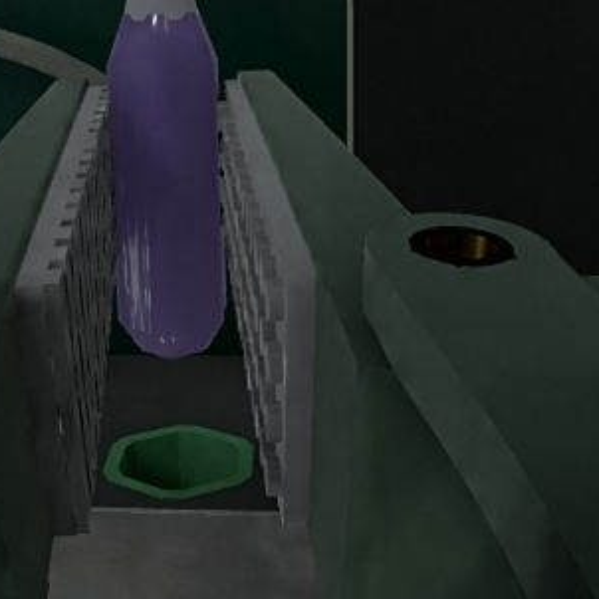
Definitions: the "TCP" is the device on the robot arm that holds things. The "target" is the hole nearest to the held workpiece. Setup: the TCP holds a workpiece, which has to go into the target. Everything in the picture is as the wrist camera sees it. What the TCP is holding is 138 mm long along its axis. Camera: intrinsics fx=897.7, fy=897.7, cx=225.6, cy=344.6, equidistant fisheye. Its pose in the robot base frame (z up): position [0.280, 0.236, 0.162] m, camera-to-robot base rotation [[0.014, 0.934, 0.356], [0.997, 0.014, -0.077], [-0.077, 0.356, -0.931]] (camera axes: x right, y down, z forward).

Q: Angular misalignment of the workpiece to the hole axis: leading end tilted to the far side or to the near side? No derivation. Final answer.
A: Far side

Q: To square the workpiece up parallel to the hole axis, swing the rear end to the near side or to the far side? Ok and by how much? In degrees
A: 5° to the far side

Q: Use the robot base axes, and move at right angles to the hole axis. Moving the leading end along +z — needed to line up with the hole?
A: No

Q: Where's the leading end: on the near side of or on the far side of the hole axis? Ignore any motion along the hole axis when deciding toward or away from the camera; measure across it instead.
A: Near side

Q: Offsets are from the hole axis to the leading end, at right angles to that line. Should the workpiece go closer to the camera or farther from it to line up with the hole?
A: Farther

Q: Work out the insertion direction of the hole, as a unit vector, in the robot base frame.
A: [1.00, 0.00, 0.00]

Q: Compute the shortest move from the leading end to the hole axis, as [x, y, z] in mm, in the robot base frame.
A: [0.0, -1.5, -10.4]
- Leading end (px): [175, 342]
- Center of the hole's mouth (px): [179, 459]
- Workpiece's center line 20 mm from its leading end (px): [168, 212]
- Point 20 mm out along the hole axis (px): [175, 349]
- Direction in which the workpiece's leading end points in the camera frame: [0.02, 0.90, 0.43]
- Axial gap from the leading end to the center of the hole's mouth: 25.2 mm
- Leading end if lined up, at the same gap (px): [174, 318]
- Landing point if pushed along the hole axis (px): [180, 490]
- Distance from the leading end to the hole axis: 10.5 mm
